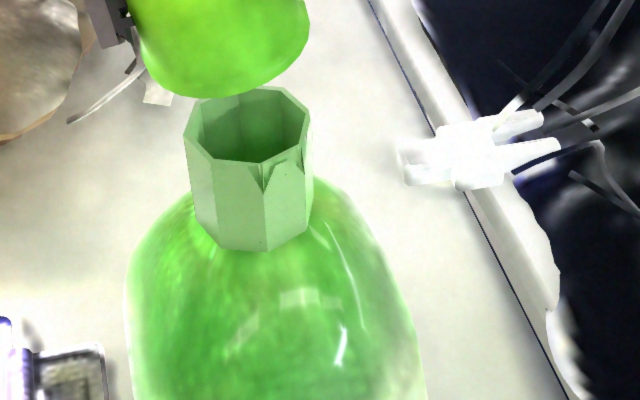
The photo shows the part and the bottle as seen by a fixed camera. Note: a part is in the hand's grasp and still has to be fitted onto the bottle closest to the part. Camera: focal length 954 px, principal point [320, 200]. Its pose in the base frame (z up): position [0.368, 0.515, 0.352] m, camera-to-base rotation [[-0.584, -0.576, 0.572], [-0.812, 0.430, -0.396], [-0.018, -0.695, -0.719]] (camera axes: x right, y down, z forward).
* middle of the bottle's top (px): [248, 123]
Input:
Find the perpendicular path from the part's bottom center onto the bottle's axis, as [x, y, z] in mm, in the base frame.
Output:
[-0.8, -2.8, 0.0]
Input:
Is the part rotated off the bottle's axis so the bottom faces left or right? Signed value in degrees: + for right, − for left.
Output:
8
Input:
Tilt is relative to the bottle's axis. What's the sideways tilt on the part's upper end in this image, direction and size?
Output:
Left, 8°
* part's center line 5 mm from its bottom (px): [221, 21]
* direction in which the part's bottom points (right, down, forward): [0.15, 0.62, 0.77]
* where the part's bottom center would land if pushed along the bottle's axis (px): [236, 126]
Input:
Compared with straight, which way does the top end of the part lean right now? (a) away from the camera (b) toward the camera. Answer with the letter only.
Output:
b
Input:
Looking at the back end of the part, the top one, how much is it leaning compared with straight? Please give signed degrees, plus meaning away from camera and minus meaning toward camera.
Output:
-4°
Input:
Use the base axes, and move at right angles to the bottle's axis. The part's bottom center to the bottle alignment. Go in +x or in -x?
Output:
-x
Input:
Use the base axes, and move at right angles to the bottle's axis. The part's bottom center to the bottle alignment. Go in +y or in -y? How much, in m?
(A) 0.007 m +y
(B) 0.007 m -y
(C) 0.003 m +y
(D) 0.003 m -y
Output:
D
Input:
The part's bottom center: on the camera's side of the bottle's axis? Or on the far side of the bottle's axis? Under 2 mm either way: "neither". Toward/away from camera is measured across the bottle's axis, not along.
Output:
neither
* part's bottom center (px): [226, 39]
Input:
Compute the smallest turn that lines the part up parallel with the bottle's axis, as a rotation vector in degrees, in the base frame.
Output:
[9, 0, 0]
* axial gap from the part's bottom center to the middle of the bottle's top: 0.025 m
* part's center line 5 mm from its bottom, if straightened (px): [224, 20]
